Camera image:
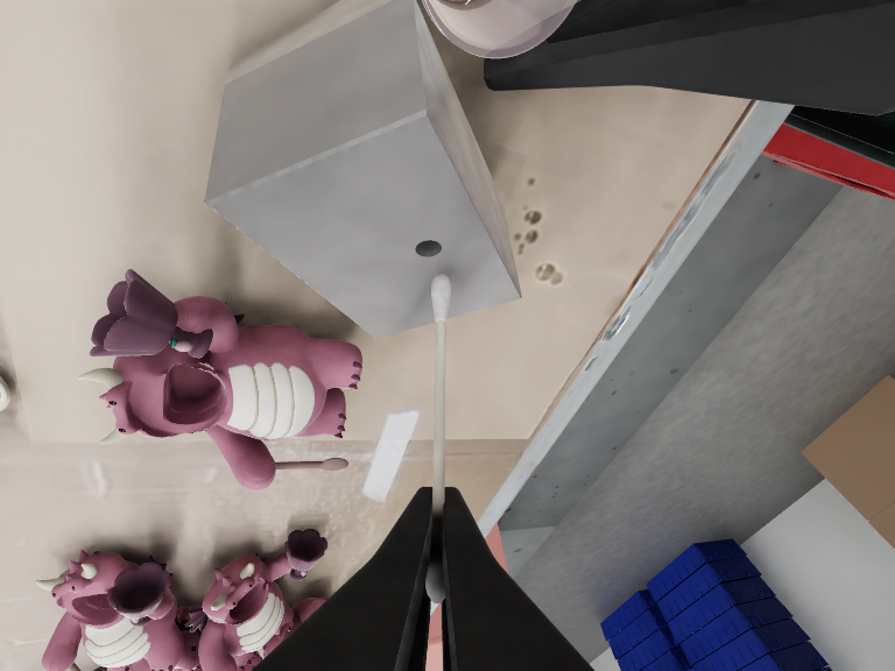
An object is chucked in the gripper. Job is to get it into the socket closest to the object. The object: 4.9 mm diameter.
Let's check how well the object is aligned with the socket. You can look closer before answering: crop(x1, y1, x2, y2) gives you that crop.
crop(320, 210, 540, 430)
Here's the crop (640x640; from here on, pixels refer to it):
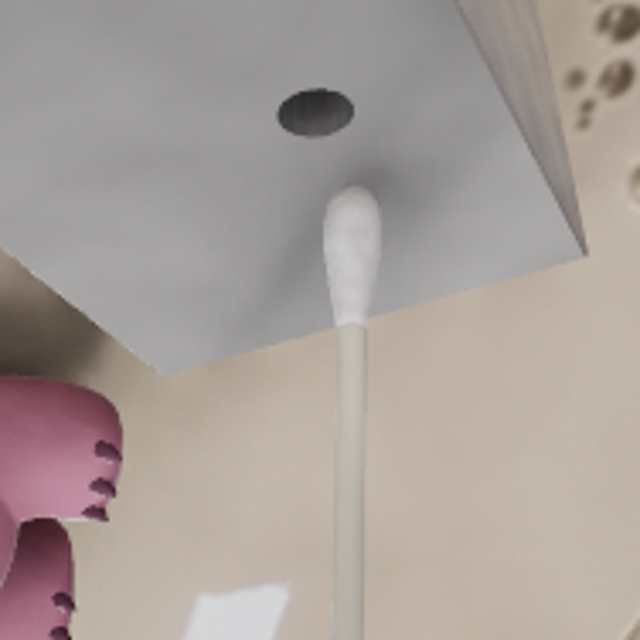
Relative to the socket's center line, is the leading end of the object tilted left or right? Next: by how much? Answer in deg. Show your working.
Leading end at [353, 184]
30 mm back along its center line: [349, 514]
If it were straight, that would be at [390, 506]
The difference has a component of 41.4 px left
At about 13.01 px/mm, that's 41.4 / 13.01 = 3.2 mm
Its tail end leans asin(3.2 / 30) = 6° that way, so its leading end points right
=> right, 6°
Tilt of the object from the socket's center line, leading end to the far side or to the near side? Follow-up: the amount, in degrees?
near side, 3°
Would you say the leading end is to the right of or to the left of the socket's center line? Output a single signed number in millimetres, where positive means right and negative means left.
2.5
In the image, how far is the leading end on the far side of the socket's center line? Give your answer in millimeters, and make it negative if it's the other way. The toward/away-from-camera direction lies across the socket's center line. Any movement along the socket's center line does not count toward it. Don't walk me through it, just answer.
10.0
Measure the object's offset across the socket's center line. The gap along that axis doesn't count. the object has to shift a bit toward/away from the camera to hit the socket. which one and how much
toward, 10.0 mm
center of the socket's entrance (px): [315, 113]
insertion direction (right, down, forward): [-0.10, -0.88, 0.46]
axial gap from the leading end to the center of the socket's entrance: 0.2 mm
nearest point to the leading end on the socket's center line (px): [316, 116]
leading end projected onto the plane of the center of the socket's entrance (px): [353, 182]
